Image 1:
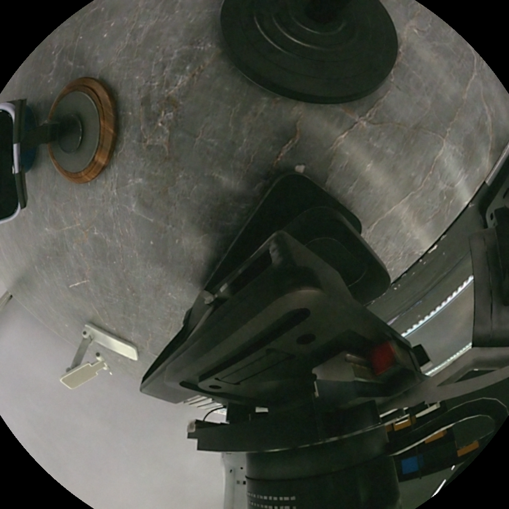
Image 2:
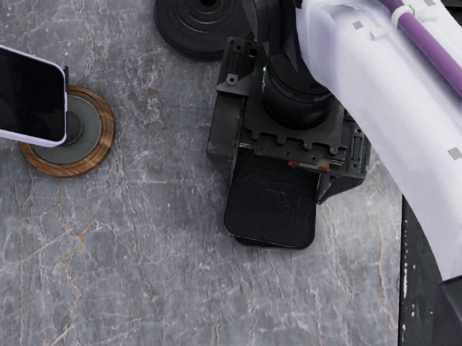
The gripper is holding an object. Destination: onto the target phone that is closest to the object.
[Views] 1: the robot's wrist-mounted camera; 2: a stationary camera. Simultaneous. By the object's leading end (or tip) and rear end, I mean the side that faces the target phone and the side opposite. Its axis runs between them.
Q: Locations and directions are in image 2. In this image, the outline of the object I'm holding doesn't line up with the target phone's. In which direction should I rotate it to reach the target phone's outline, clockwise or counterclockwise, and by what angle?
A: Counterclockwise, 7°.
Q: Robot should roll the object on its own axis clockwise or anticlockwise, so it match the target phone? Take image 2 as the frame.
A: anticlockwise
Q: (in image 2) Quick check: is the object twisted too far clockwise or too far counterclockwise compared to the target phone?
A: clockwise
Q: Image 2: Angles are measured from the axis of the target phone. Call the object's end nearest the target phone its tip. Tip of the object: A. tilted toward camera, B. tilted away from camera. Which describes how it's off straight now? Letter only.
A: B
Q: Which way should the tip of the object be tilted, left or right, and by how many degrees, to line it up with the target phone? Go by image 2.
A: Right, 3 degrees
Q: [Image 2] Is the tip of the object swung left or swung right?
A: It's swung left.
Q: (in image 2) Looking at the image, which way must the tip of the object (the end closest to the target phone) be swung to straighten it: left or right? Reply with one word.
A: right
